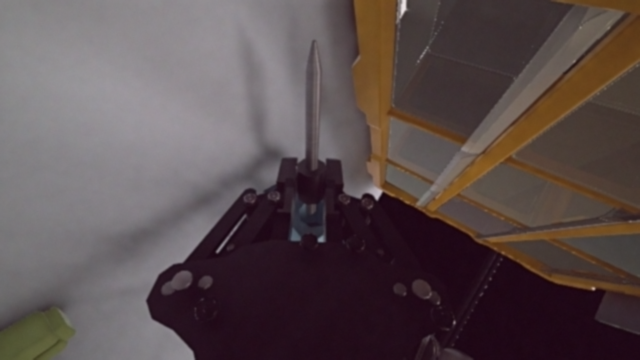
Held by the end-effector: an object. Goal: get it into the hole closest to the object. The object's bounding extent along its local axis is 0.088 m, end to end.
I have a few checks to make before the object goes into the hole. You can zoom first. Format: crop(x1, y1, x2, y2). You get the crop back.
crop(230, 130, 360, 260)
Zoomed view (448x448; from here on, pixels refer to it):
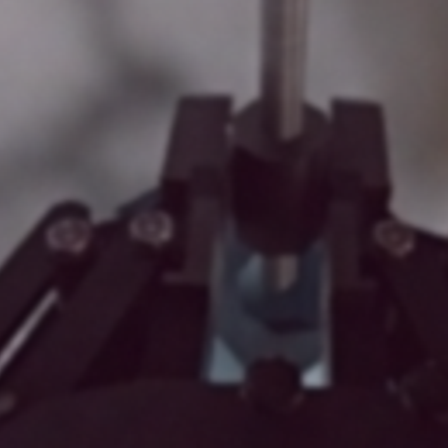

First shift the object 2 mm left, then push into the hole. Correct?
No. That move goes the wrong way. Tilt the object's back end 7 degrees toward the camera, pivoting on its leading end. Shift the object 2 mm right. Then guide it straight in.

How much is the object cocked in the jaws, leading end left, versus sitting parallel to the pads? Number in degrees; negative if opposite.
0

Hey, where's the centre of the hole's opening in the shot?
(291, 286)

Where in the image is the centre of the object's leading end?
(277, 284)

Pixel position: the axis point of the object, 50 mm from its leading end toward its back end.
(283, 34)

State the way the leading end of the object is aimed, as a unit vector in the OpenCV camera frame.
[-0.04, 0.73, 0.68]

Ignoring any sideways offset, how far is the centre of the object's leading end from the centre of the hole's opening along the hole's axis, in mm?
1 mm

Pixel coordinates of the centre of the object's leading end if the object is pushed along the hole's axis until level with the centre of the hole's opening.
(277, 288)

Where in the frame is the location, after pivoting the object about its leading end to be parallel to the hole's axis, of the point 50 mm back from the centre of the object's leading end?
(278, 65)
